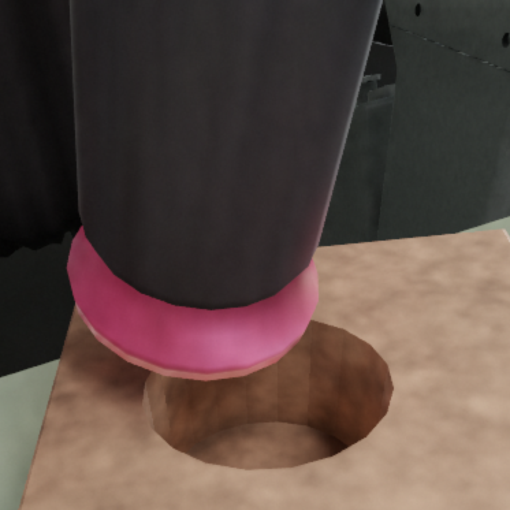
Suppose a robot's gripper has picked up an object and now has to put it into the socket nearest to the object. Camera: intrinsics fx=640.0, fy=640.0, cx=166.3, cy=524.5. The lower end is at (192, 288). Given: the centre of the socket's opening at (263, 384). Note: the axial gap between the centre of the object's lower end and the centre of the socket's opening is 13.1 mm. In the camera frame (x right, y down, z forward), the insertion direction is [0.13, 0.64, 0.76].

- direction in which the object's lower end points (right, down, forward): [-0.09, 0.45, 0.89]
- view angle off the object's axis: 47.5 degrees
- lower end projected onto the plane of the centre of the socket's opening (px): (199, 354)
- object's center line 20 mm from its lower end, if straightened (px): (178, 160)
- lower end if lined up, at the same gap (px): (262, 316)
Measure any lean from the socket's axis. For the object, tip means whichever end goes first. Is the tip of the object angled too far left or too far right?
Too far left
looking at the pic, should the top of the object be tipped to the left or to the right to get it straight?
left
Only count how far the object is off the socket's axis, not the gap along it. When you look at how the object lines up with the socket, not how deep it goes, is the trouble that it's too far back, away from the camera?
Yes
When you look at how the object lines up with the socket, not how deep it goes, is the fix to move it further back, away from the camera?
No
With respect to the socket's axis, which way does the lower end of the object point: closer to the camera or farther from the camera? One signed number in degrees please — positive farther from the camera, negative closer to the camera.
13.6
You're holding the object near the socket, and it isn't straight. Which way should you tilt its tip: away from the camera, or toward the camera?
toward
